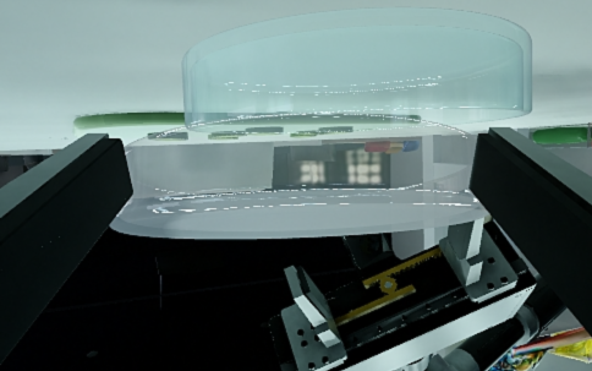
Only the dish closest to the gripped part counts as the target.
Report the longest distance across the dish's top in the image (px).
345 px
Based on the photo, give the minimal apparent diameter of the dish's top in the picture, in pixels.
20 px
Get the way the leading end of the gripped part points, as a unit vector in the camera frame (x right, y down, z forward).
[-0.04, -0.98, 0.19]
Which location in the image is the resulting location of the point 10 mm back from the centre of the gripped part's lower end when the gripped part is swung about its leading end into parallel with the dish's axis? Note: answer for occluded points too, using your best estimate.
[302, 204]
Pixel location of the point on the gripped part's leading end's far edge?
[310, 197]
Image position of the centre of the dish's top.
[351, 125]
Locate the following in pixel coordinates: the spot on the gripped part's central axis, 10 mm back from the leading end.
[302, 204]
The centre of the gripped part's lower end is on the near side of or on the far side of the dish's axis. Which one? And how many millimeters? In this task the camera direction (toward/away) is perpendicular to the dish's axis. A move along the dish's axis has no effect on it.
Can't tell exactly from this view: probably between 4 mm to the near side and 15 mm to the far side. I'd look again from closer, or from another side.
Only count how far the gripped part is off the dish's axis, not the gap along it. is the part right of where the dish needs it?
no
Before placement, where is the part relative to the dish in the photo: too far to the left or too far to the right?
It's too far to the left.
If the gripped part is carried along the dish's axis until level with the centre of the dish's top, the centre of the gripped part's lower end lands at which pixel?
[299, 127]
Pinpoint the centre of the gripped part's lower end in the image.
[301, 172]
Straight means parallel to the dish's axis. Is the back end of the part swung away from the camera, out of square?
No
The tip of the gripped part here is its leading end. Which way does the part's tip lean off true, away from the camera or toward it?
Away
